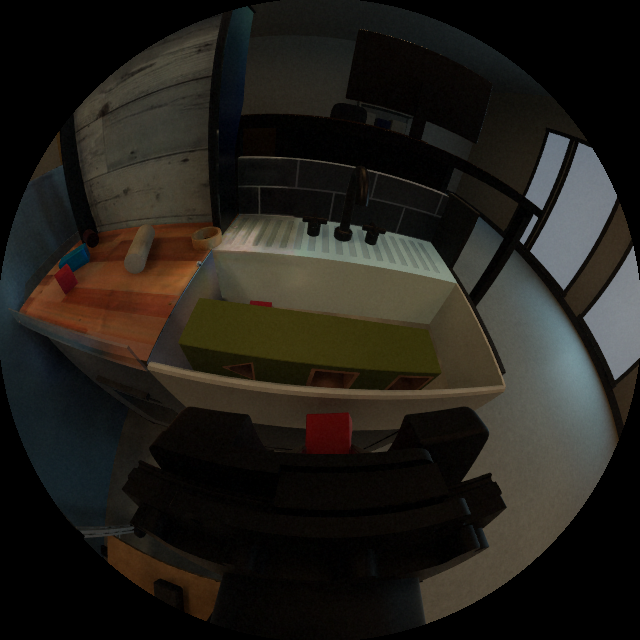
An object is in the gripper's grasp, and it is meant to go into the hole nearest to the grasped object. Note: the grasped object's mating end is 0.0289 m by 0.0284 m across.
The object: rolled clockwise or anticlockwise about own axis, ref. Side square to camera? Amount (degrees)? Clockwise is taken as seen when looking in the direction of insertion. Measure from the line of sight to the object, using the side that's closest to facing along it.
9° anticlockwise
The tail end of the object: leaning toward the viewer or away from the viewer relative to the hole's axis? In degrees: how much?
4° away
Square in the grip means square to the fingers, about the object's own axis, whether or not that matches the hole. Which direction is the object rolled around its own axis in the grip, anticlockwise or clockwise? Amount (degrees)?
10° anticlockwise
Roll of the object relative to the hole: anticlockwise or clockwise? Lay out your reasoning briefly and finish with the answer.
Across its leading end, its midline runs from [311, 417] to [350, 416]
Matched to the hole, that would run from [310, 415] to [349, 417]
So it's rolled about 23° anticlockwise
Final answer: anticlockwise
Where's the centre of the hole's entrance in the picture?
[330, 381]
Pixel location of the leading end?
[330, 417]
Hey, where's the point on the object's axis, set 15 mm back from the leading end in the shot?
[330, 437]
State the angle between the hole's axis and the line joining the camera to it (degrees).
65
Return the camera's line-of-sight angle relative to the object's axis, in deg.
78
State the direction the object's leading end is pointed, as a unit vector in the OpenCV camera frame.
[0.02, -0.80, 0.60]
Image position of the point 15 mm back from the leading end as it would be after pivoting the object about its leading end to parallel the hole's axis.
[330, 436]
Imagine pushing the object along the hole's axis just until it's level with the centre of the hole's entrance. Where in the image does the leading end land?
[330, 377]
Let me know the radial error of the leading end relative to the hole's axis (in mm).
6.8
